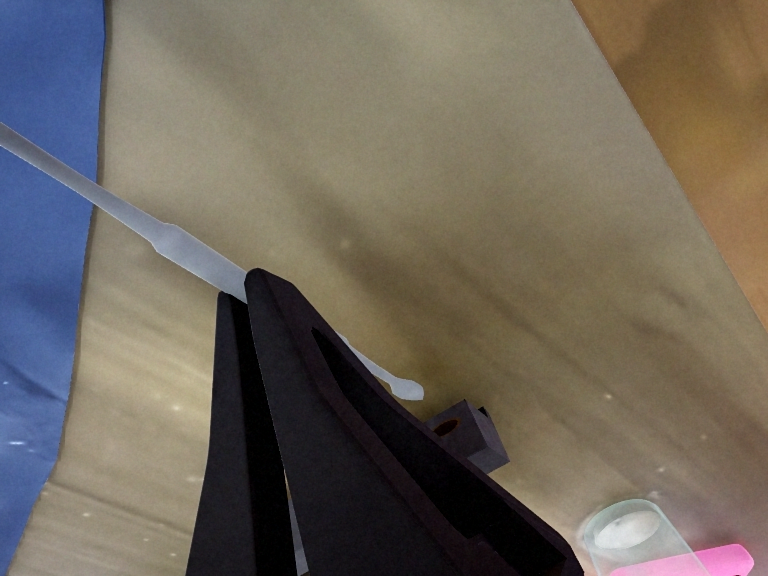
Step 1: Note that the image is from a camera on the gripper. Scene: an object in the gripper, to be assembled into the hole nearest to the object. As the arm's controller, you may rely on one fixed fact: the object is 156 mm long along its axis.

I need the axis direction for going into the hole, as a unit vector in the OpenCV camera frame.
[0.45, 0.42, 0.79]
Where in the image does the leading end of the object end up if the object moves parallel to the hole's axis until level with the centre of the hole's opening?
(431, 405)
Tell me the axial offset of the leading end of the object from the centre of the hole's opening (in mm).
7.7
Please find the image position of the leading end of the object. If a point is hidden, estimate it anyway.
(422, 399)
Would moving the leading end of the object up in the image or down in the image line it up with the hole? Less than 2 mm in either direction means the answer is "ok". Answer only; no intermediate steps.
down
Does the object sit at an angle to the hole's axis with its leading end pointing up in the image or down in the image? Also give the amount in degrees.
1 degree up
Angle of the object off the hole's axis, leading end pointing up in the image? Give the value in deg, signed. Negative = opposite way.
1
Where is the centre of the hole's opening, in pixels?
(444, 428)
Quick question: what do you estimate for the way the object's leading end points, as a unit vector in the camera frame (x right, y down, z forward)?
[0.45, 0.41, 0.80]
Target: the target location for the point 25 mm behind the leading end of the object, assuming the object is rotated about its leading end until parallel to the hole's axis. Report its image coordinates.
(386, 374)
